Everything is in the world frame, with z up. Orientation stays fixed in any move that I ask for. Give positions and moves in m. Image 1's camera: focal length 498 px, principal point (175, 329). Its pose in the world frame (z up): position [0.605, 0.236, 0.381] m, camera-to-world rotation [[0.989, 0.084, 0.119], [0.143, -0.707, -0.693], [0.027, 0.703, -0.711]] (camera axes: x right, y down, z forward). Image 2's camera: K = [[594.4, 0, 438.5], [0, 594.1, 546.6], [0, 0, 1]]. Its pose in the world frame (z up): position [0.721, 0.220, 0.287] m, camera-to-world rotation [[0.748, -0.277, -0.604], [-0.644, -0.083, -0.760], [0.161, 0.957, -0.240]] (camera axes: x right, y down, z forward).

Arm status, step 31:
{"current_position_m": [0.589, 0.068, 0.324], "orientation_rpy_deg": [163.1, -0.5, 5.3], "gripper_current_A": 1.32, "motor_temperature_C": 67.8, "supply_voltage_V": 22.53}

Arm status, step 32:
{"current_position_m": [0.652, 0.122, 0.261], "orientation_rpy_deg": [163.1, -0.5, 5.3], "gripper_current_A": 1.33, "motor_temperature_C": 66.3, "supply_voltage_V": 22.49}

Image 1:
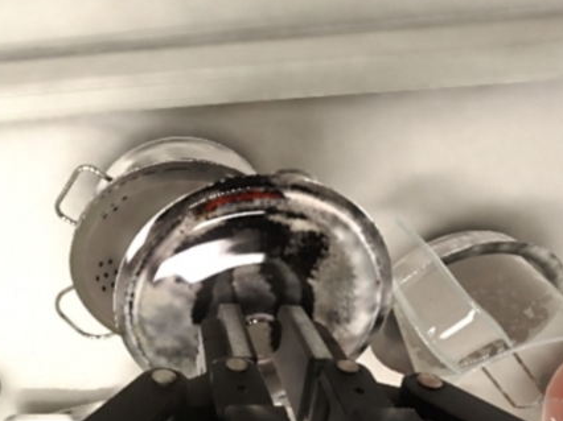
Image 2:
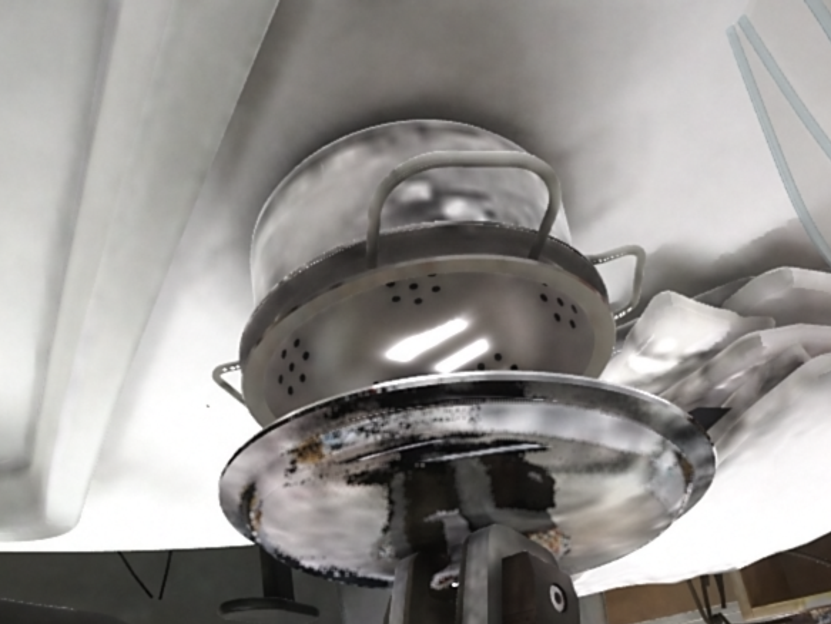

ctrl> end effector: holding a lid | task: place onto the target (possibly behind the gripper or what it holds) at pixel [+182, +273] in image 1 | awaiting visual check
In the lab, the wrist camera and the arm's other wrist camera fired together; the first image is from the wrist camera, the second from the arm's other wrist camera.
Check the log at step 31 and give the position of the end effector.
[0.589, 0.068, 0.324]
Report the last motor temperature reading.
66.3 C
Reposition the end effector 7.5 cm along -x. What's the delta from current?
[-0.075, 0.000, 0.000]
